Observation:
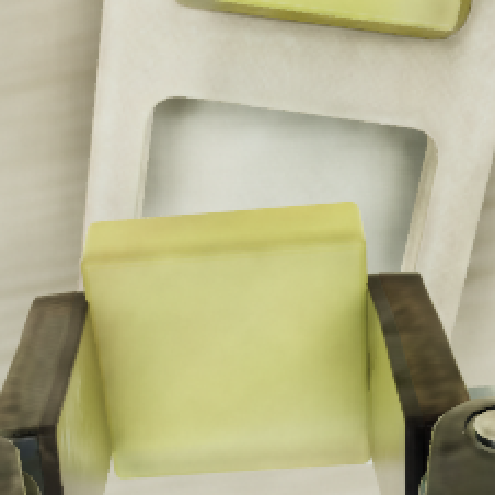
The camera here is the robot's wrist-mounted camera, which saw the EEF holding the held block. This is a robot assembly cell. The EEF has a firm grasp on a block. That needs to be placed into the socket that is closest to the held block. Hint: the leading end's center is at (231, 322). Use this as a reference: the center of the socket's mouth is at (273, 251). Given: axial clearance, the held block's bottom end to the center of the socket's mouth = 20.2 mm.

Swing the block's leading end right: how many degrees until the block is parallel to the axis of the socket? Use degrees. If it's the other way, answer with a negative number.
3
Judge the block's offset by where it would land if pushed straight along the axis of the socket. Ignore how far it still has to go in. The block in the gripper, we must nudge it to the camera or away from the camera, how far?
To the camera, 3.1 mm.
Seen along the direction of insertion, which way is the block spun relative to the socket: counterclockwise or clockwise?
It's spun counterclockwise.
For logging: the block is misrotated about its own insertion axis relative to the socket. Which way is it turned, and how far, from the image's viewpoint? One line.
counterclockwise 12 degrees
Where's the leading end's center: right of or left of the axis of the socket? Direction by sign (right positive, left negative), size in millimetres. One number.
-4.9
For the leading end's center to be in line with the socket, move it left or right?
Right
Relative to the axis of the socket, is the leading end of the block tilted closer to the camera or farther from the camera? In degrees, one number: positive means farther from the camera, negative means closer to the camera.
-10
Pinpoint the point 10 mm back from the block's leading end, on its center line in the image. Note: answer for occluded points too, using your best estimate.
(232, 365)
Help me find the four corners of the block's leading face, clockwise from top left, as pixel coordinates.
(86, 219), (358, 196), (364, 416), (120, 432)
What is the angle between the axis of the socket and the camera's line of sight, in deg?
18 degrees
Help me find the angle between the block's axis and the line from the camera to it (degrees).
31 degrees
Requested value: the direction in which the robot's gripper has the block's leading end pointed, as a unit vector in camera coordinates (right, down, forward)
[0.04, -0.56, 0.83]
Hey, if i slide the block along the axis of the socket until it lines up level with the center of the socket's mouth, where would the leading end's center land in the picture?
(237, 270)
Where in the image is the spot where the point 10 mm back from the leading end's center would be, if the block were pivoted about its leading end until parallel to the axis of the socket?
(228, 352)
